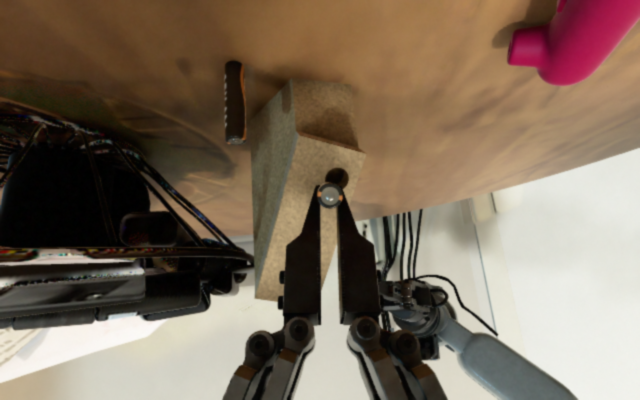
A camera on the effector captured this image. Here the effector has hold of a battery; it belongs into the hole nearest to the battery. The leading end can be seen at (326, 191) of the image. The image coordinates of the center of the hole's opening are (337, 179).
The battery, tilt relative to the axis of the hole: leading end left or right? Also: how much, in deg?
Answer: Right, 9°
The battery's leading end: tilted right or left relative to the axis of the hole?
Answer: Right
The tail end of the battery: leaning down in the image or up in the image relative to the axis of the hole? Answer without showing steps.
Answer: Up
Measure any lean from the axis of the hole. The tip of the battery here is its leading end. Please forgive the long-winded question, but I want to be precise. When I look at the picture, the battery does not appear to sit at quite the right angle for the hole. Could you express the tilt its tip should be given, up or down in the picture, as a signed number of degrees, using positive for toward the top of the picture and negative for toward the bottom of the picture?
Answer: +15°
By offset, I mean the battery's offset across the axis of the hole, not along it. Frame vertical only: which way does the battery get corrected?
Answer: Toward the top
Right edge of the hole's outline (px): (348, 178)
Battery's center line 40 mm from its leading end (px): (329, 195)
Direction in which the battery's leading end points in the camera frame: [-0.01, -0.06, 1.00]
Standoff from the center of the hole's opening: 2.9 mm
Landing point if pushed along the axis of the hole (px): (325, 190)
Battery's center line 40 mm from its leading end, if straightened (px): (344, 219)
